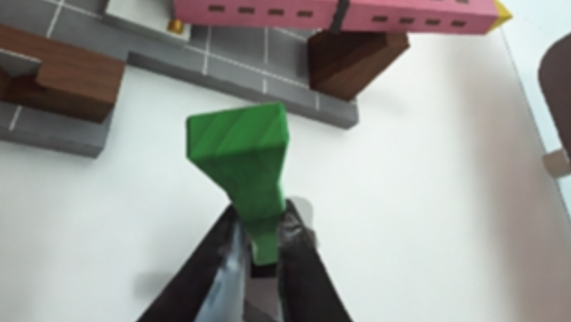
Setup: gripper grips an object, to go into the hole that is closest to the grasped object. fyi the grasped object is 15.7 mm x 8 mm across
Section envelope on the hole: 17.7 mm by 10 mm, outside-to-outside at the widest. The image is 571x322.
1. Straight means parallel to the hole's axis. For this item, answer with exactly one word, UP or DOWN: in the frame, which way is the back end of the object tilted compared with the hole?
UP
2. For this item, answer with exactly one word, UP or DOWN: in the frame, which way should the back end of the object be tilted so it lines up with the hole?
DOWN
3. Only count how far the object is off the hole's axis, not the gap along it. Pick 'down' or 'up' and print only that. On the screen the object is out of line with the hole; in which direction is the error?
up
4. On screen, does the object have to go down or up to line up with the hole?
Down
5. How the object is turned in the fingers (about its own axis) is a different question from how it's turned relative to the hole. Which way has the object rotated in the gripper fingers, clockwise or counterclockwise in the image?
Counterclockwise
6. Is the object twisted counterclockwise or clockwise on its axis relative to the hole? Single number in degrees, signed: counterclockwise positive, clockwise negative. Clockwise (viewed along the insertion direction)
7
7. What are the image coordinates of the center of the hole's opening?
[273, 259]
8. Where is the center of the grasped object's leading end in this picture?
[278, 248]
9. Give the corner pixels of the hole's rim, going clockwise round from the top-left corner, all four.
[245, 243], [300, 241], [301, 276], [244, 278]
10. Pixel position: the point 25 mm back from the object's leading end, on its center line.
[271, 227]
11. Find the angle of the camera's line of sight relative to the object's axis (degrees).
12
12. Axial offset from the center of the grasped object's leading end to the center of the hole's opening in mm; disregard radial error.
Unclear when looking along the axis: roughly 0 to 8 mm. A look from the side would help.
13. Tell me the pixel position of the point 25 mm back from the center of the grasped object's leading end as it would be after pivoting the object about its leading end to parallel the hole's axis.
[271, 230]
